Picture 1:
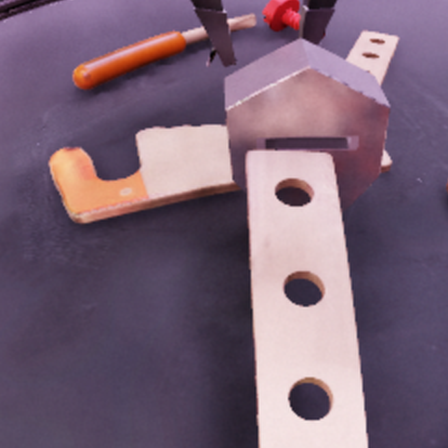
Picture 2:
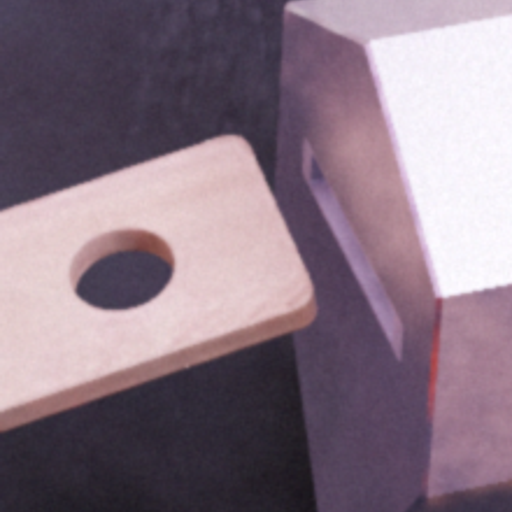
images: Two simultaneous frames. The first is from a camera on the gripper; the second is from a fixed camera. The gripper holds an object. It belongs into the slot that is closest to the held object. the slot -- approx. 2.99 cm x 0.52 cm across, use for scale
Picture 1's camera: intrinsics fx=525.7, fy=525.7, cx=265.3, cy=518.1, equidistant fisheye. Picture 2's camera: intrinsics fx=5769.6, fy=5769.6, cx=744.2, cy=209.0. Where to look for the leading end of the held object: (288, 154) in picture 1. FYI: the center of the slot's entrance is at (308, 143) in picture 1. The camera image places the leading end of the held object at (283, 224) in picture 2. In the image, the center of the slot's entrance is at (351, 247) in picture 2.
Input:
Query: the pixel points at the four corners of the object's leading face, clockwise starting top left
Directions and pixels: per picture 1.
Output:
(247, 149), (330, 152), (328, 160), (246, 158)

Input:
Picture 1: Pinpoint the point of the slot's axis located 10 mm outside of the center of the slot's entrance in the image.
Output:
(311, 157)

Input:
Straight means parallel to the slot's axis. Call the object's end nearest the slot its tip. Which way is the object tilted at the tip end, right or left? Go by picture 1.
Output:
Right

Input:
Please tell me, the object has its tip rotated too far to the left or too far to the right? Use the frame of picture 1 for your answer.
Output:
Too far to the right.

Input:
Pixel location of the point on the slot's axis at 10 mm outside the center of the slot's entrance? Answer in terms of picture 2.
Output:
(271, 263)

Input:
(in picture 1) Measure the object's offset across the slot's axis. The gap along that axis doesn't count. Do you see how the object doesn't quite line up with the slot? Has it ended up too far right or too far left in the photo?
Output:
It's ended up too far left.

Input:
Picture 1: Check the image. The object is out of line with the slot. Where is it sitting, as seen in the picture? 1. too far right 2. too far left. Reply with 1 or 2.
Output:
2

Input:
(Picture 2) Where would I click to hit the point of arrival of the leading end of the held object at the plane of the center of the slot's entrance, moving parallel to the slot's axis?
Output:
(331, 214)

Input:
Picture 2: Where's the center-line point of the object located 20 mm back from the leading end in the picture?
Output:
(125, 278)

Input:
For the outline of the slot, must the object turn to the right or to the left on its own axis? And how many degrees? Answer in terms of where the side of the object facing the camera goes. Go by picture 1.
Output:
Left, 5°

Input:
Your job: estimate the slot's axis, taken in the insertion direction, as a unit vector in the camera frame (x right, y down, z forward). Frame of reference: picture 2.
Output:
[0.92, -0.18, 0.34]

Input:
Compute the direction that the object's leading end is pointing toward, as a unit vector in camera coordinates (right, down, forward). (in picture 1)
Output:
[-0.05, -1.00, 0.08]

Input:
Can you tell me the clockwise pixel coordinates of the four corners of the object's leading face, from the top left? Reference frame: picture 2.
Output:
(243, 129), (319, 296), (324, 320), (248, 154)

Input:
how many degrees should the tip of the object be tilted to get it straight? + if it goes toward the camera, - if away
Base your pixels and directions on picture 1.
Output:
-12°

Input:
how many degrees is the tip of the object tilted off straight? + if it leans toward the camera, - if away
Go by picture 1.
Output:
+12°

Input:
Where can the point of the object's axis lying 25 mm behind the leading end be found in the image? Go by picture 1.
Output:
(294, 207)

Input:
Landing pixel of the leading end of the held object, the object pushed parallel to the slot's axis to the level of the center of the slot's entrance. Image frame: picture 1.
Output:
(287, 145)

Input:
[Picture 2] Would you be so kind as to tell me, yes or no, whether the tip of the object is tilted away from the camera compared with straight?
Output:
No

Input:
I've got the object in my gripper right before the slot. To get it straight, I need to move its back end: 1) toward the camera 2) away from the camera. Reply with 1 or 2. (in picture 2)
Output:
1

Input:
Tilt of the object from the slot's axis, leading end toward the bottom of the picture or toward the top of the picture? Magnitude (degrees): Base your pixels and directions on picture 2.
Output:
Up, 8°
